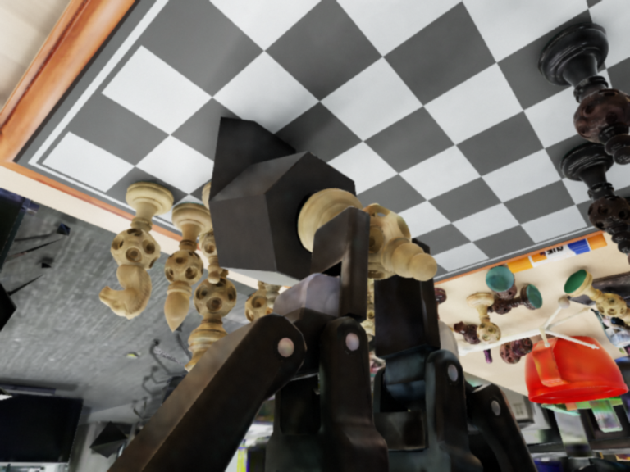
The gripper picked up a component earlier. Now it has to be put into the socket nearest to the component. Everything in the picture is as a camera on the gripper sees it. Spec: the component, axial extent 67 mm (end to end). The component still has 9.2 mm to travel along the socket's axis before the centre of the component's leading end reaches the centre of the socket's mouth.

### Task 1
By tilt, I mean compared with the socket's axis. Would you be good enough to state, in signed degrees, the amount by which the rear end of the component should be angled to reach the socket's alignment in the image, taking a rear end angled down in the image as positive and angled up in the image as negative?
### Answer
-11.8°
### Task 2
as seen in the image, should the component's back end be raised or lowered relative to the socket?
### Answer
it should be raised.
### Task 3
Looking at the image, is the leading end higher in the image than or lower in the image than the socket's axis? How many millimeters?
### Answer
0.3 mm higher
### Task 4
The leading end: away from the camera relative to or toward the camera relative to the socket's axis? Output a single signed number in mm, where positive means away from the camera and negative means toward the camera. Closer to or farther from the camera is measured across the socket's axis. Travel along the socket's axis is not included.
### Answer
-3.8
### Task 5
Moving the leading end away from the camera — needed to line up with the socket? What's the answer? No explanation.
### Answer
Yes
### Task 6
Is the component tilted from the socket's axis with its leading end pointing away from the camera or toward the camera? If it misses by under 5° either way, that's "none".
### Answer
Away
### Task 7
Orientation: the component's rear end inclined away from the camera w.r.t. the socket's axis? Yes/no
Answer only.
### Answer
No
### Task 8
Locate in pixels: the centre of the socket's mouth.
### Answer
x=319, y=222
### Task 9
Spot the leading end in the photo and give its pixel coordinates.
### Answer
x=327, y=221
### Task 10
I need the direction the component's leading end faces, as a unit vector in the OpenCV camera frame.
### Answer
[-0.38, -0.22, 0.90]
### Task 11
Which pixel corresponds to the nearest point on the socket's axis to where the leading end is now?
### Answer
x=334, y=221
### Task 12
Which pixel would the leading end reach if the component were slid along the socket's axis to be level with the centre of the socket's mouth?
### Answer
x=312, y=222
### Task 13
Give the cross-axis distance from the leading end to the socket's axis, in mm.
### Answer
3.9
